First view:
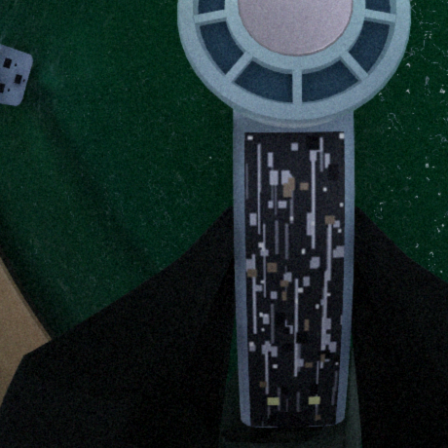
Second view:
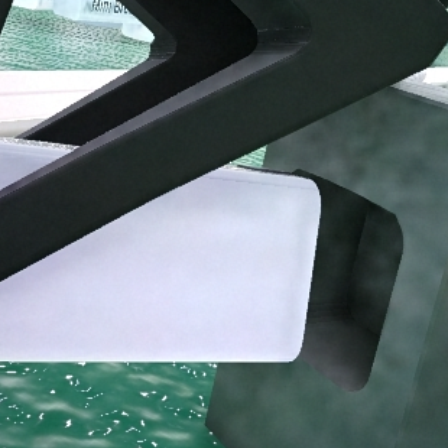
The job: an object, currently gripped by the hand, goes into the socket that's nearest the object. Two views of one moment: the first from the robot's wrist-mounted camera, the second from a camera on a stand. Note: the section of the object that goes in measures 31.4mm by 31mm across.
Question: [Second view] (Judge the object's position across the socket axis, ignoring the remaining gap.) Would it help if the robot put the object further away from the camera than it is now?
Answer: No

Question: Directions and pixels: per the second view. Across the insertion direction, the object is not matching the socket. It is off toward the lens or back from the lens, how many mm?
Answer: Back from the lens, 5.8 mm.

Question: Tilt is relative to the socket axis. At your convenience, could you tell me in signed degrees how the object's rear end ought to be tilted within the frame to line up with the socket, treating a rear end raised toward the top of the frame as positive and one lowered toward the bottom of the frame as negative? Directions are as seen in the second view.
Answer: -5°

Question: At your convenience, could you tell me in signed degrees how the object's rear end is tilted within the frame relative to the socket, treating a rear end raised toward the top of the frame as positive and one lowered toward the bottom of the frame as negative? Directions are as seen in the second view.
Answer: +5°

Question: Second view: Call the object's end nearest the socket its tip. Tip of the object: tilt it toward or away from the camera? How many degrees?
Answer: Away, 12°

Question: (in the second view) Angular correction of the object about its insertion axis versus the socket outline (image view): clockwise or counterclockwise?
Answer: clockwise

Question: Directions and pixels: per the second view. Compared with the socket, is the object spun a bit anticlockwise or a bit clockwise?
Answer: anticlockwise

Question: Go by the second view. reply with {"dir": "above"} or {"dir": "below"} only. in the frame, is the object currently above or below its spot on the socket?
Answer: {"dir": "above"}
